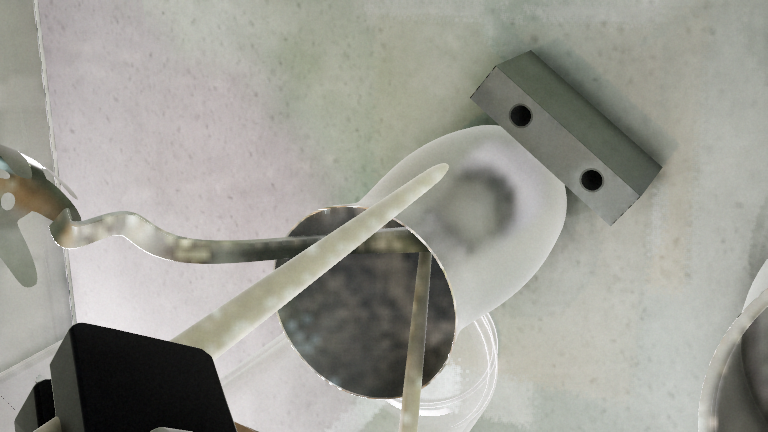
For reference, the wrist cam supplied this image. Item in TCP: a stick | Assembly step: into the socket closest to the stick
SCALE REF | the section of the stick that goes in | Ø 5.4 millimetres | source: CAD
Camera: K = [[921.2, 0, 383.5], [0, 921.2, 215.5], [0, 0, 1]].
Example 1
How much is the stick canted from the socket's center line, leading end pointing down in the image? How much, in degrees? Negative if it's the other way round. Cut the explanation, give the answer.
+6
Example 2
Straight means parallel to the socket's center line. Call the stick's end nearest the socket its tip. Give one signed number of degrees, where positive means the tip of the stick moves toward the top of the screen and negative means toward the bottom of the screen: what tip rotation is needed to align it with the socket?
6
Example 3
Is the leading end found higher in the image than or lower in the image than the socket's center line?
Higher
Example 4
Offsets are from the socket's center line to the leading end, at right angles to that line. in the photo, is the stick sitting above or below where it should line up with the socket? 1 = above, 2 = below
1
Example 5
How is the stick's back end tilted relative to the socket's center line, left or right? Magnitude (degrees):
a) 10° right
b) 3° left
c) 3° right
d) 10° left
a
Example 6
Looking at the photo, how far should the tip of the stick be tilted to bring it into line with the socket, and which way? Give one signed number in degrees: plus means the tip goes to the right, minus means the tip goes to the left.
10°
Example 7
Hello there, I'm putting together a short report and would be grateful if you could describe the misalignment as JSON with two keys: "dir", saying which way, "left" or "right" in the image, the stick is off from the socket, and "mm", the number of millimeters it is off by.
{"dir": "right", "mm": 8.5}
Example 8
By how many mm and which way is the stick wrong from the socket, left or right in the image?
8.5 mm right
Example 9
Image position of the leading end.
(445, 166)
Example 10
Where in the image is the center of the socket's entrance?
(520, 115)
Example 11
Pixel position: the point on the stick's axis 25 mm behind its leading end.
(429, 178)
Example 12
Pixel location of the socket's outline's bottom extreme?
(520, 126)
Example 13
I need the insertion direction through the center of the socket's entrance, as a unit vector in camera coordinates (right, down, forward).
[0.44, -0.28, 0.85]
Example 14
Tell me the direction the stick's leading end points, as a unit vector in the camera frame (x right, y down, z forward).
[0.28, -0.21, 0.94]
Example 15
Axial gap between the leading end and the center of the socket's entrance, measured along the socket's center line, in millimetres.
111.6 mm
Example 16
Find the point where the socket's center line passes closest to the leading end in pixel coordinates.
(422, 176)
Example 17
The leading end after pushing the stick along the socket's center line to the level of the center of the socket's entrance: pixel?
(539, 107)
